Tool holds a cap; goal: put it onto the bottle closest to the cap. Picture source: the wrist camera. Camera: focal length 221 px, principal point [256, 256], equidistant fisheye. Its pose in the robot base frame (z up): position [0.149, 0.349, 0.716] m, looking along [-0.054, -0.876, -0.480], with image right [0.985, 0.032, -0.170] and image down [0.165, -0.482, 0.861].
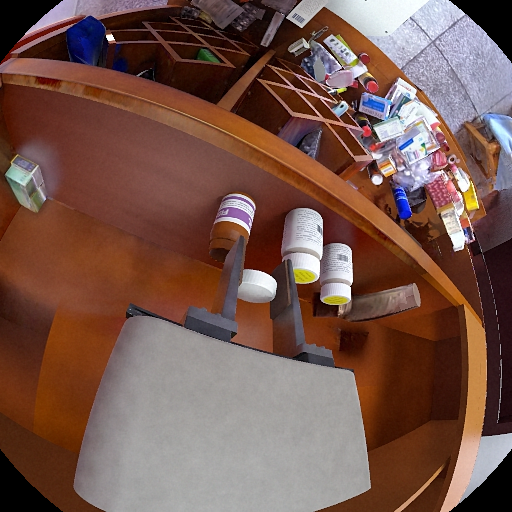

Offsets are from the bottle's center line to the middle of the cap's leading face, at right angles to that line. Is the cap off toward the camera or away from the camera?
toward the camera
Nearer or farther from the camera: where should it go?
farther
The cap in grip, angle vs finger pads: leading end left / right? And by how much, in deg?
0°
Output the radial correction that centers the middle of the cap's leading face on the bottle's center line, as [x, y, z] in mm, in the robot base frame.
[-32.4, -13.8, 0.0]
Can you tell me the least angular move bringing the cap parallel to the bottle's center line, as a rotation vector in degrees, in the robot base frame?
[6, 1, 0]
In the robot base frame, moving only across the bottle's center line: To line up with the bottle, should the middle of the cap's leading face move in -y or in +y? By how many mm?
-y, 13.8 mm
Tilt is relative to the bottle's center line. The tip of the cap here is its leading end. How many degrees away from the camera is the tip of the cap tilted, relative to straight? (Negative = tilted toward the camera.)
6°
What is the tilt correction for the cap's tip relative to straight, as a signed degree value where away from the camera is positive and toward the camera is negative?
-6°
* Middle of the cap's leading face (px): [254, 281]
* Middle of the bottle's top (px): [223, 256]
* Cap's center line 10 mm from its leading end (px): [251, 292]
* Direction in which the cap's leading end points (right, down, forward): [0.18, -0.81, 0.56]
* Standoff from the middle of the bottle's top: 25.1 mm
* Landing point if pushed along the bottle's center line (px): [259, 254]
